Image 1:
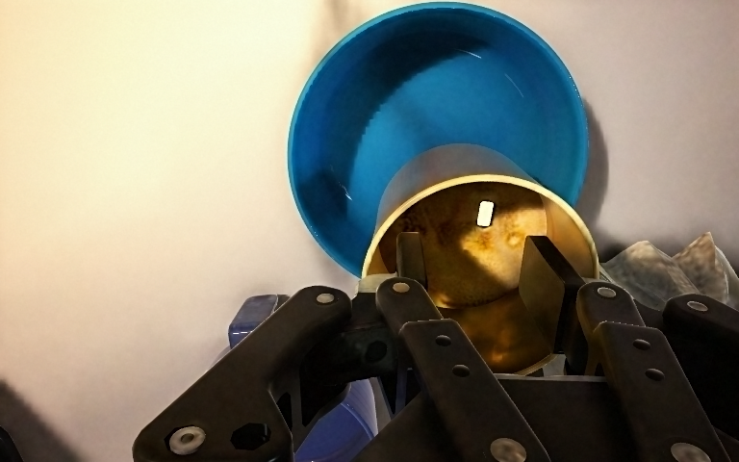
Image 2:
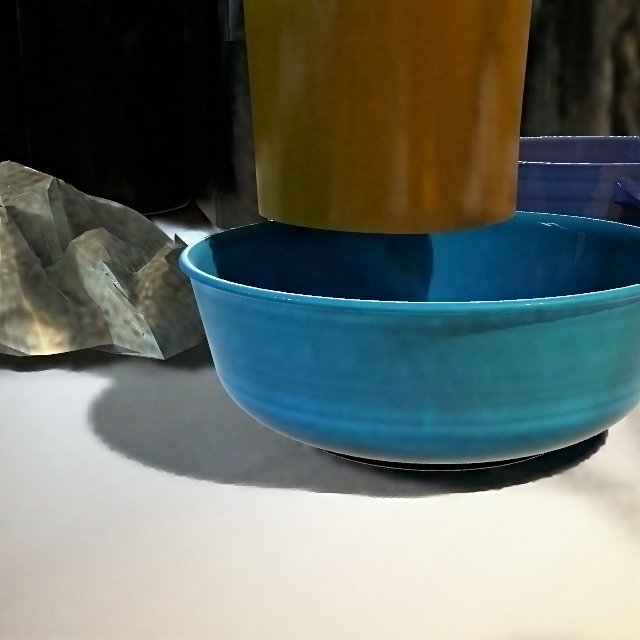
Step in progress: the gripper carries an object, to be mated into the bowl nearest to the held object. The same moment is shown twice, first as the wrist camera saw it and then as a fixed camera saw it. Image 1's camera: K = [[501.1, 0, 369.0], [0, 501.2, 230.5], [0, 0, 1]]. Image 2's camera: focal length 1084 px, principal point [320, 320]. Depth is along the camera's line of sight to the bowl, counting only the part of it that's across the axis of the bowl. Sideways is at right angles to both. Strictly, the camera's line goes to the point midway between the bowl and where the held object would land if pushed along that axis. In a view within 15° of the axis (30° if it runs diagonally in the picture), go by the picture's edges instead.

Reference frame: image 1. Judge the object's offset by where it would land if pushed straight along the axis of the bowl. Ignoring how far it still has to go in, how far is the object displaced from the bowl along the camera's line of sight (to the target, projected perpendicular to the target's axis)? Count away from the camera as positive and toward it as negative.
+25 mm
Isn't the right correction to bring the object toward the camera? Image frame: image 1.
Yes
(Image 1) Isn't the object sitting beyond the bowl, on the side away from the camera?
Yes
